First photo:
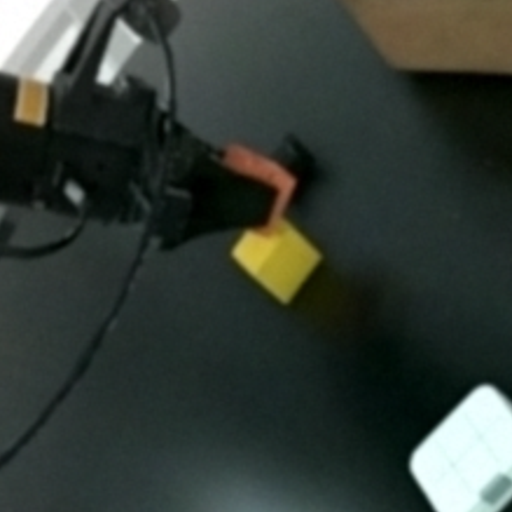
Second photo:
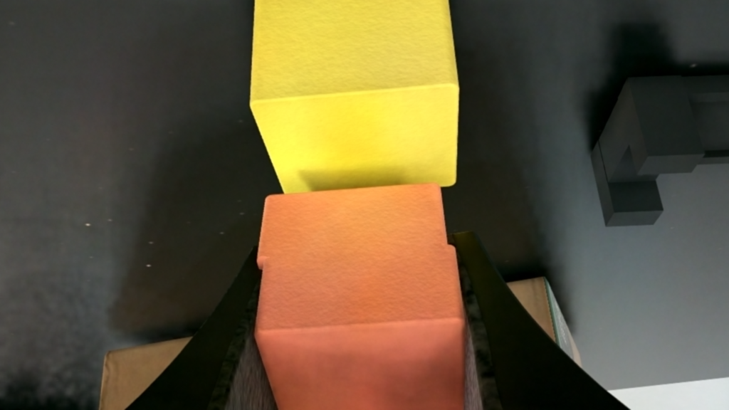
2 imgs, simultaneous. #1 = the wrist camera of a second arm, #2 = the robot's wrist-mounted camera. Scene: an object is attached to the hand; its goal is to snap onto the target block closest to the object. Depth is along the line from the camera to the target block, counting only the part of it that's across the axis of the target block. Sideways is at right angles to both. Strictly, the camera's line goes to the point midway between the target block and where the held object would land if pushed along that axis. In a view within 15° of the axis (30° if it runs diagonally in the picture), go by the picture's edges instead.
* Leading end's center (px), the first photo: (272, 200)
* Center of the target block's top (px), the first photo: (260, 239)
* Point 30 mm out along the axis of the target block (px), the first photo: (228, 208)
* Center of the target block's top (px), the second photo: (362, 148)
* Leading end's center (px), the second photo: (360, 251)
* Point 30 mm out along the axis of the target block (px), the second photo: (368, 299)
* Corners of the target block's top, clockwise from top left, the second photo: (246, 102), (460, 83), (456, 186), (285, 200)
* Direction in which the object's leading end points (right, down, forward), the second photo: [0.00, -0.68, 0.74]
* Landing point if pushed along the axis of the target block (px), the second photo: (359, 200)
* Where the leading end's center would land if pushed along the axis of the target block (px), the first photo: (284, 212)

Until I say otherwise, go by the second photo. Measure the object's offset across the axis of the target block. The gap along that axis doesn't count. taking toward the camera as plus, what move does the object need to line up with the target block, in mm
+20.1 mm

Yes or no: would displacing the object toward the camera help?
Yes

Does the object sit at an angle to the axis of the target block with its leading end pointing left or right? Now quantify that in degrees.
Right, 1°

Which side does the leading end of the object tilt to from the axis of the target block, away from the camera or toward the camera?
Away

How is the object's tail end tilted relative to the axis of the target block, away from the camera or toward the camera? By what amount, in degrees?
Toward, 19°

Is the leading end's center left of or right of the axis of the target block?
Left

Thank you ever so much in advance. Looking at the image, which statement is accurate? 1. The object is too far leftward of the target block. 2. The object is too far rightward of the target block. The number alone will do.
1
